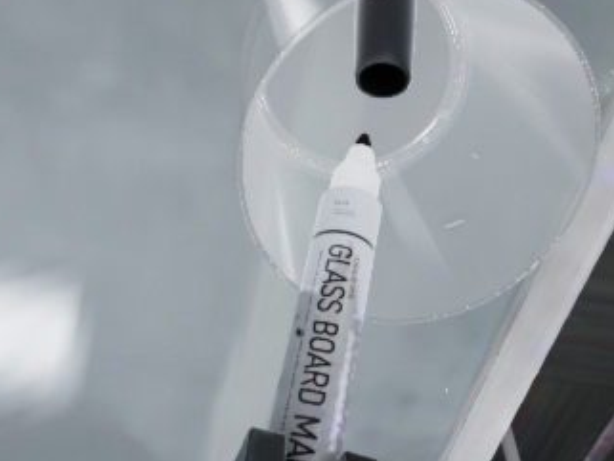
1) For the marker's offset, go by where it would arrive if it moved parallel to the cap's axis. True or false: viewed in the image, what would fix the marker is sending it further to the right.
True
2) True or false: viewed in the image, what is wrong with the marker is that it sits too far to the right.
False
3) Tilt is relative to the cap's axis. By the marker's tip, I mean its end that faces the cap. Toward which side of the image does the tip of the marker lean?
Right
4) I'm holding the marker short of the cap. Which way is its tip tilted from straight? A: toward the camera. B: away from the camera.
B
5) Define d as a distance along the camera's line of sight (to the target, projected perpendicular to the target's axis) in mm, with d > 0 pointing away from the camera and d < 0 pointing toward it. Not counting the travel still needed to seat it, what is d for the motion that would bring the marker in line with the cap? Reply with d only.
-2.5
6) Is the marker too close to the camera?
No.
